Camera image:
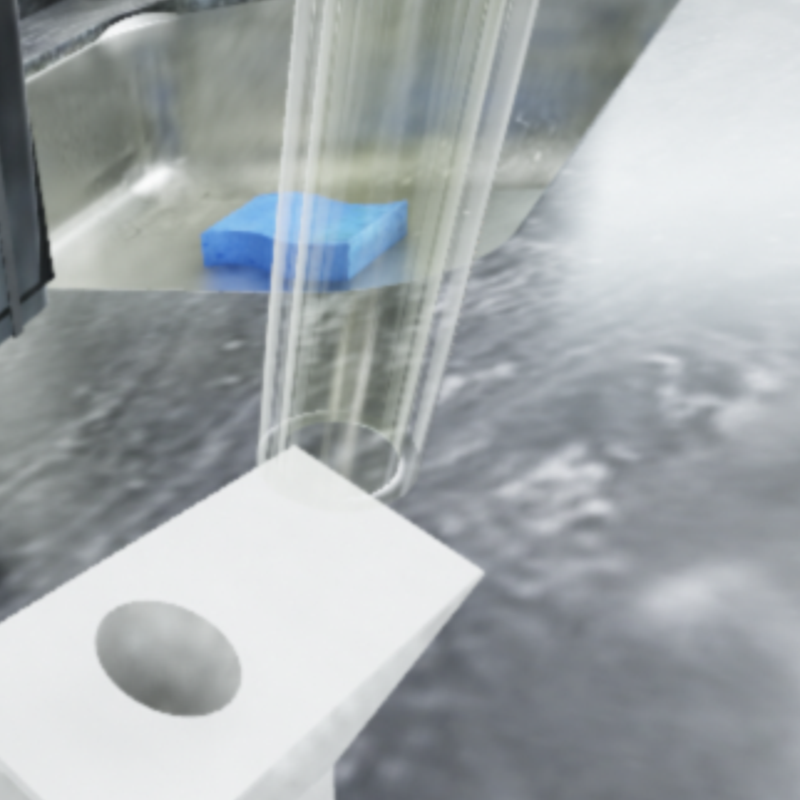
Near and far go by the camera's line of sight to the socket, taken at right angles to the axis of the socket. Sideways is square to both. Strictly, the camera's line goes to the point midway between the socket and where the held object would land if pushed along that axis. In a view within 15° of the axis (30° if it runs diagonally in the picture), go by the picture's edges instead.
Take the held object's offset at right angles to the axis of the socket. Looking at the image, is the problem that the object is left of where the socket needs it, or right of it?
It's right of it.

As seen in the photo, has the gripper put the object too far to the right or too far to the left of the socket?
It has put it too far to the right.

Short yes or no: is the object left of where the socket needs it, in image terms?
No

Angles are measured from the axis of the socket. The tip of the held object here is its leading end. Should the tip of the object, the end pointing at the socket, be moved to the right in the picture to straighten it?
No

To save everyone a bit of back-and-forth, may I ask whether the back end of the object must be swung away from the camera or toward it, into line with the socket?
Away

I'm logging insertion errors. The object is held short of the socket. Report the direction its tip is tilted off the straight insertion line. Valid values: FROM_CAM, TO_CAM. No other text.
FROM_CAM
